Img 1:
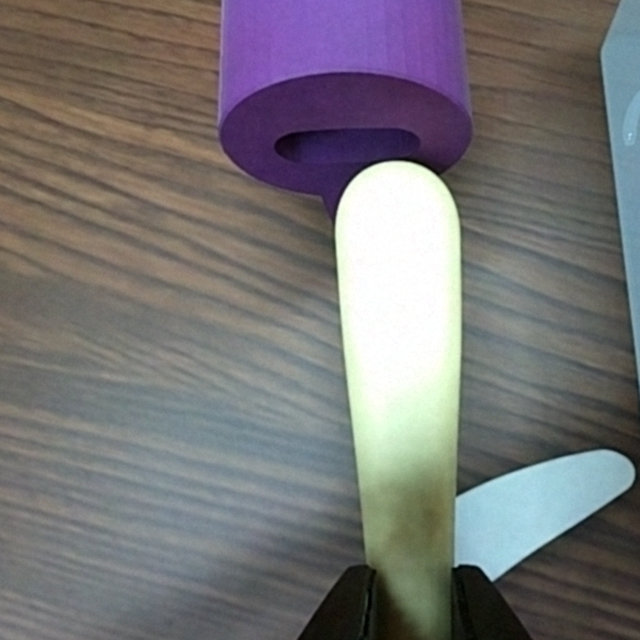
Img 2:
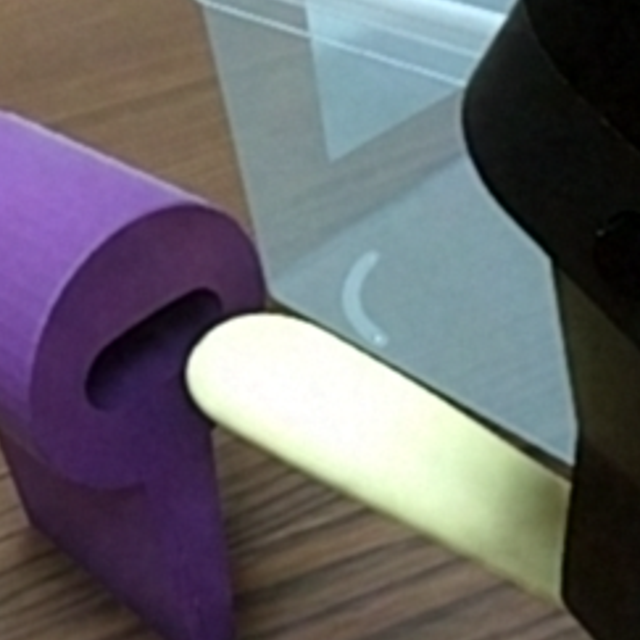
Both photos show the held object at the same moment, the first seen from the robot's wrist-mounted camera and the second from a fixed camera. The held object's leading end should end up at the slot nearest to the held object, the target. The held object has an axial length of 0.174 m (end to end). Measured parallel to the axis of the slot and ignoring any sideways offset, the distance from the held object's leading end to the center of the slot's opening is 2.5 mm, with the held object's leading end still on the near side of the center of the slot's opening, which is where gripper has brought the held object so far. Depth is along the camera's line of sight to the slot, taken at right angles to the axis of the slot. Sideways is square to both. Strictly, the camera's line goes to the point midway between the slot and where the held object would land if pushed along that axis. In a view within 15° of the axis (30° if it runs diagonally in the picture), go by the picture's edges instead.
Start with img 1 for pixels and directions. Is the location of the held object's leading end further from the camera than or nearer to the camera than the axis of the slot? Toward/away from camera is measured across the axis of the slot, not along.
further
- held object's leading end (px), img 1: (394, 164)
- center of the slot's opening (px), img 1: (347, 146)
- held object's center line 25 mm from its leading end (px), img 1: (400, 292)
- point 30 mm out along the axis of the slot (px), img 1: (353, 305)
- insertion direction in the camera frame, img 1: [-0.05, -0.96, 0.28]
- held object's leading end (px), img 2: (212, 342)
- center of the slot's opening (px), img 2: (156, 348)
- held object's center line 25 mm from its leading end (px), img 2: (331, 410)
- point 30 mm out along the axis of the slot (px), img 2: (301, 436)
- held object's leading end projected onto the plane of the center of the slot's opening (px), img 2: (201, 336)
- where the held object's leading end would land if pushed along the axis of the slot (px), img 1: (393, 152)
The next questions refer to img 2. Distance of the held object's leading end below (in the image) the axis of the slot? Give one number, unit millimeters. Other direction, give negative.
-5
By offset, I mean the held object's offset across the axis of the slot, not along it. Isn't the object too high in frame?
Yes
